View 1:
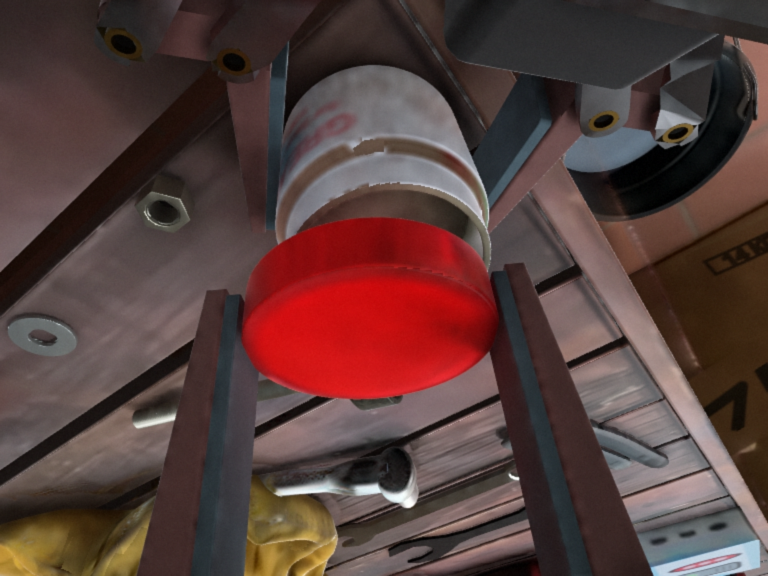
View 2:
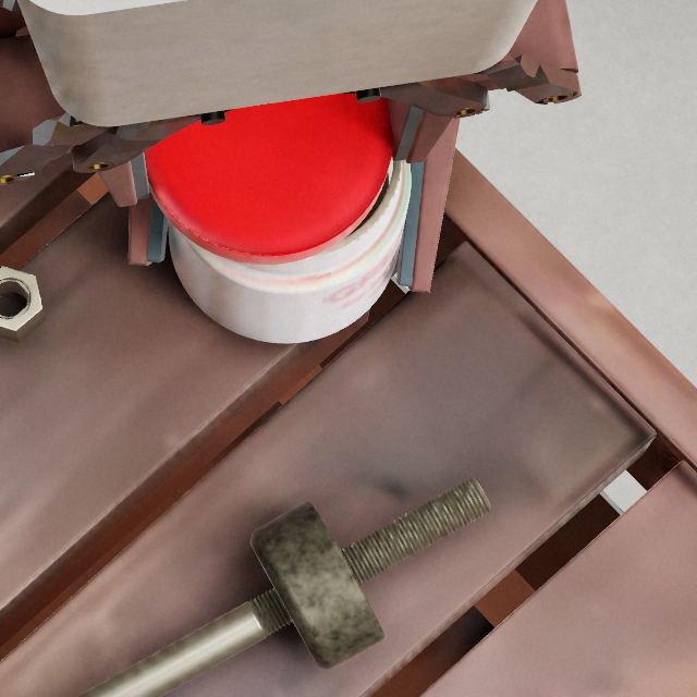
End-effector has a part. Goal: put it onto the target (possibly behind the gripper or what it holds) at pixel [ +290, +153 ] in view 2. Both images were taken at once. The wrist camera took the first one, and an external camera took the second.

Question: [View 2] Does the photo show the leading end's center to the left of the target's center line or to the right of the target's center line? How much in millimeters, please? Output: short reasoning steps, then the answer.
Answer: Leading end at (265, 141), target at (290, 153)
Gap along the axis ≈ 9.2 mm
Pushed straight on, it lands at (264, 156)
Its miss has a component of 25.4 px left
Scale that way ≈ 4.42 px/mm
Offset = 25.4 / 4.42 = 5.7 mm
Answer: 5.7 mm left
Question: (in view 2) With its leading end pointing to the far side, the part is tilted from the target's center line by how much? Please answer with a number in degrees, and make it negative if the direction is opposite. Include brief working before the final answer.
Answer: Leading end at (265, 141)
10 mm back along its center line: (266, 131)
If it were straight, that would be at (266, 125)
The difference has a component of 6.4 px to the near side
At about 4.26 px/mm, that's 6.4 / 4.26 = 1.5 mm
Its rear end leans asin(1.5 / 10) = 9° that way, so its leading end points to the far side
Answer: 9
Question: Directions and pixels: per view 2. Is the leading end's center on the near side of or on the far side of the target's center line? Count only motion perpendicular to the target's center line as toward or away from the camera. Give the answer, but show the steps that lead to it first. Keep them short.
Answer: View 2: leading end at (265, 141), target at (290, 153)
View 1: leading end at (369, 300), target at (389, 270)
Let g be the gap along the axis, d the offset away from view 2's camera, and s the offset to the right in view 2
s ≈ -5.7 mm
In view 2 it looks 2.0 mm out along the axis: 0.36 g + 0.93 d + 0.01 s = 2.0
In view 1 it looks 6.0 mm out along the axis: 0.69 g - 0.69 d + 0.21 s = 6.0
Solving: g = 9.1 mm, d = -1.3 mm
Answer: near side
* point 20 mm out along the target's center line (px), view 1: (399, 333)
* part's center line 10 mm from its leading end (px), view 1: (371, 336)
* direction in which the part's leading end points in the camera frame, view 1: [-0.08, -0.80, 0.59]
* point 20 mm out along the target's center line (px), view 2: (293, 120)
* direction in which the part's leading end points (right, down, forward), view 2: [-0.05, 0.14, 0.99]
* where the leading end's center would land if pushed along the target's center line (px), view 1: (366, 273)
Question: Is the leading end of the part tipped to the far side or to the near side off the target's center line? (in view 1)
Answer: near side
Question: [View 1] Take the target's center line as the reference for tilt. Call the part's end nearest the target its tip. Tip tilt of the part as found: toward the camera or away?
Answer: As found, the tip is tilted 8° toward the camera.
